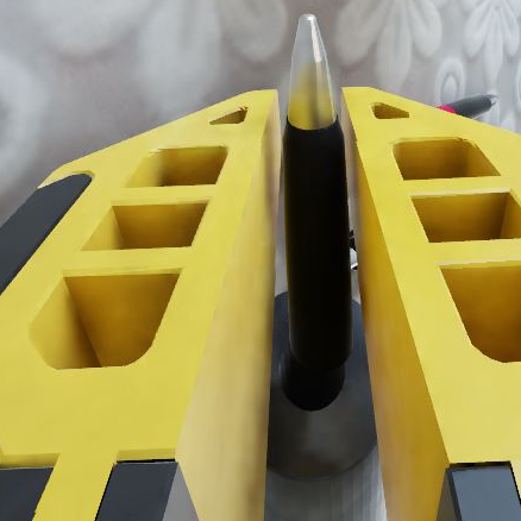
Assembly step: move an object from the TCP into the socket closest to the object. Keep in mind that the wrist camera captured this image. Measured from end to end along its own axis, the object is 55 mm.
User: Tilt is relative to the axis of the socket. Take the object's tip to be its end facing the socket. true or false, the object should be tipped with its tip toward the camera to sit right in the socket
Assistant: false

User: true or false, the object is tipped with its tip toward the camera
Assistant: true

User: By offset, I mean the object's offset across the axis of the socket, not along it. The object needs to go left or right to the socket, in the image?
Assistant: Left

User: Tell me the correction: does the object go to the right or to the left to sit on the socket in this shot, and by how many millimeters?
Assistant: To the left, 1.9 millimeters

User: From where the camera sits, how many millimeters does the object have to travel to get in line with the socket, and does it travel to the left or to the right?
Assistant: 1.9 mm, to the left
